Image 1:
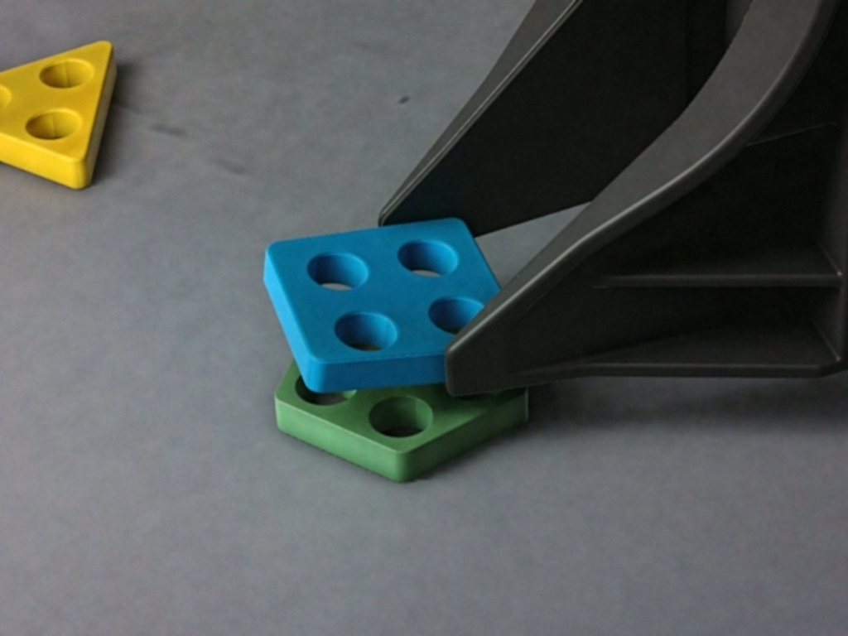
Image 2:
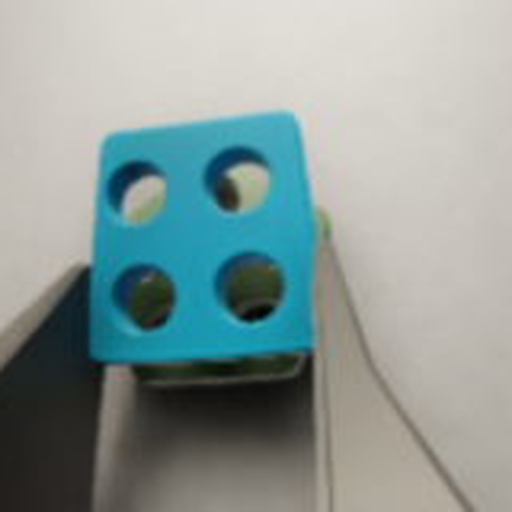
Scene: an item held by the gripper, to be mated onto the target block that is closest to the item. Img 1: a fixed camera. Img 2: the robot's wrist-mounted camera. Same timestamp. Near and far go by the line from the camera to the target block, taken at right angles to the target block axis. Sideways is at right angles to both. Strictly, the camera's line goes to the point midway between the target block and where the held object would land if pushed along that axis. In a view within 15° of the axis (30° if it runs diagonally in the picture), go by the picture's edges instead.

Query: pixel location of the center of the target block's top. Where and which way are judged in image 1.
(401, 368)

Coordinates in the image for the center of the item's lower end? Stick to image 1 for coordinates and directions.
(388, 323)

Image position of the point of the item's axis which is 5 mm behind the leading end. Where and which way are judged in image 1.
(391, 304)

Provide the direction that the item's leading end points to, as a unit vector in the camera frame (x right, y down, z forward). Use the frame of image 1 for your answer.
[-0.11, 0.77, 0.63]

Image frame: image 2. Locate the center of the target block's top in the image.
(210, 270)

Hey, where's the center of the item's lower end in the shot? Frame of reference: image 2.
(207, 244)

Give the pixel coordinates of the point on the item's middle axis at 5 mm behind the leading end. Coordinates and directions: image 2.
(200, 238)

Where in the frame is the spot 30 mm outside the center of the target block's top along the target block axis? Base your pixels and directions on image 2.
(173, 215)

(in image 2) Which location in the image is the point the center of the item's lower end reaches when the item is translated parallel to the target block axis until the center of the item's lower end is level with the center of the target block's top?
(218, 262)

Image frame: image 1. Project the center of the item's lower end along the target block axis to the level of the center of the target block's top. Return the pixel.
(391, 364)

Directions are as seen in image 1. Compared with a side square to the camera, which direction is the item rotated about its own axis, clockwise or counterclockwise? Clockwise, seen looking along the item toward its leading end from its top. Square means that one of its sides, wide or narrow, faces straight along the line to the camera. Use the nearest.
counterclockwise

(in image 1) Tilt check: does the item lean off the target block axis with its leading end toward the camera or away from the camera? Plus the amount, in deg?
away, 1 degree

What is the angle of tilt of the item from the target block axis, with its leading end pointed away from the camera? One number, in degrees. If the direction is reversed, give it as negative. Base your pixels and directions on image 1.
1

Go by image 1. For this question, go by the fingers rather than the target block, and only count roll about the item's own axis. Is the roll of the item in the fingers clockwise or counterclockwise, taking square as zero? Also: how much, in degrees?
0 degrees

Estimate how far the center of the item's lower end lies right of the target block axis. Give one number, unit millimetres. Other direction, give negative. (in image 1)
-2

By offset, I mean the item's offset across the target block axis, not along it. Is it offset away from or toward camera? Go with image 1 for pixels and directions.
Away

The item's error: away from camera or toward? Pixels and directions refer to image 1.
Away from the camera.

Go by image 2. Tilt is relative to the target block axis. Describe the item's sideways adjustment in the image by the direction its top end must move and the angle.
Right, 7°

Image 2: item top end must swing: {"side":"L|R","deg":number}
{"side":"R","deg":7}
